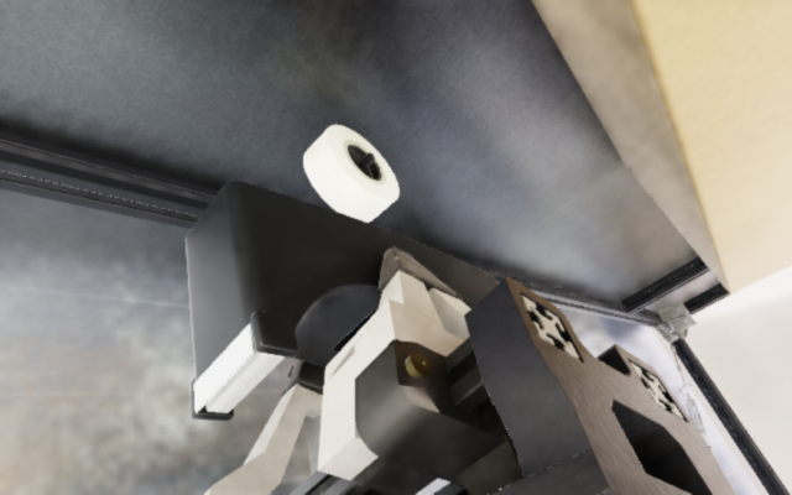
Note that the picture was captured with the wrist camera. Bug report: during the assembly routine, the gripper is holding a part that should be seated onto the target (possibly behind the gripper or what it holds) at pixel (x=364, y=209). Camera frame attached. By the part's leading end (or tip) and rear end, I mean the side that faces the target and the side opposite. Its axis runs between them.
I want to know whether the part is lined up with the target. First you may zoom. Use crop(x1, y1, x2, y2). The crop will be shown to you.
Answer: crop(140, 20, 600, 480)
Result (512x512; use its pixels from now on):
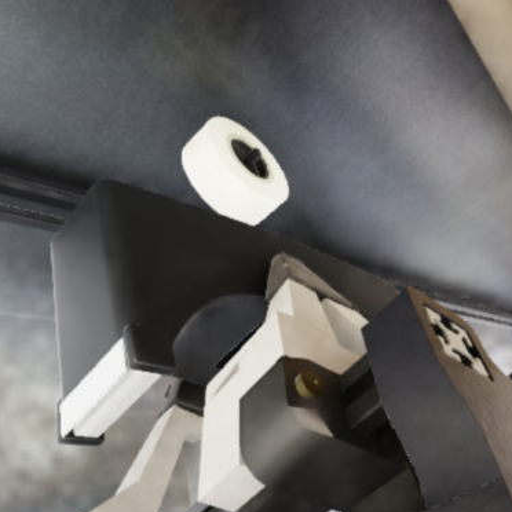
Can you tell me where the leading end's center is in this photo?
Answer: [253, 281]
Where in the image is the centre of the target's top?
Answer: [250, 210]
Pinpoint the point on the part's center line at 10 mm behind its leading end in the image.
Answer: [261, 299]
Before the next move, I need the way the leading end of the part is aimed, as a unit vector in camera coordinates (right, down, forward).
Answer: [-0.33, -0.69, 0.65]
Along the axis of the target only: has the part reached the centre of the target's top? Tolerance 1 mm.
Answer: No
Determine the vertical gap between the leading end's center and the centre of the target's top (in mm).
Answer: 35
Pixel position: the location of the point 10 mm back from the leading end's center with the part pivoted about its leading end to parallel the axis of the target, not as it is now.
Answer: [259, 302]
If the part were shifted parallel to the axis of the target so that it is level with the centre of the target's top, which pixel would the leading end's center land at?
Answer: [235, 216]
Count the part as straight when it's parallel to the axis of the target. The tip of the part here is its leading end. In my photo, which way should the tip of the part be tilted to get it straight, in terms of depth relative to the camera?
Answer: Toward the camera
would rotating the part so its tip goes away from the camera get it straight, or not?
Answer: no
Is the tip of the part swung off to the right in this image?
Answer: No.
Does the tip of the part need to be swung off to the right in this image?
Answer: Yes.
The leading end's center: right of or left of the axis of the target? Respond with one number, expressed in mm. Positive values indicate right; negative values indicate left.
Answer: -7
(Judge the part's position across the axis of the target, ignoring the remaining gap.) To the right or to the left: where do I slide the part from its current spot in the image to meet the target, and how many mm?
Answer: To the right, 7 mm
